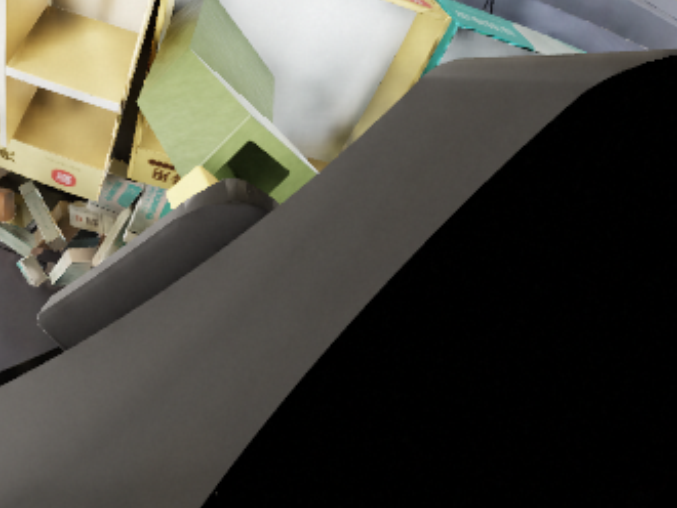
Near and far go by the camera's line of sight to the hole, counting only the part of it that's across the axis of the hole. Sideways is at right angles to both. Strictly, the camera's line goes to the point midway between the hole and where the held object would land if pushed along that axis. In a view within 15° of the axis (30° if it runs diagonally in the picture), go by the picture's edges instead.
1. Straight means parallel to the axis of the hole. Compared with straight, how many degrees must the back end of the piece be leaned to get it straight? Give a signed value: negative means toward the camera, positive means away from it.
+7°
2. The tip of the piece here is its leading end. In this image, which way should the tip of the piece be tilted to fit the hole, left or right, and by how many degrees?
Left, 3 degrees
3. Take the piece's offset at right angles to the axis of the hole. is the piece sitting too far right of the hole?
no
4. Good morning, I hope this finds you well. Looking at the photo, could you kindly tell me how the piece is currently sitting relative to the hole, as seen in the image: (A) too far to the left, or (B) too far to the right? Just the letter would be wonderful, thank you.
A
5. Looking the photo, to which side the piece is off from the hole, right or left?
Left
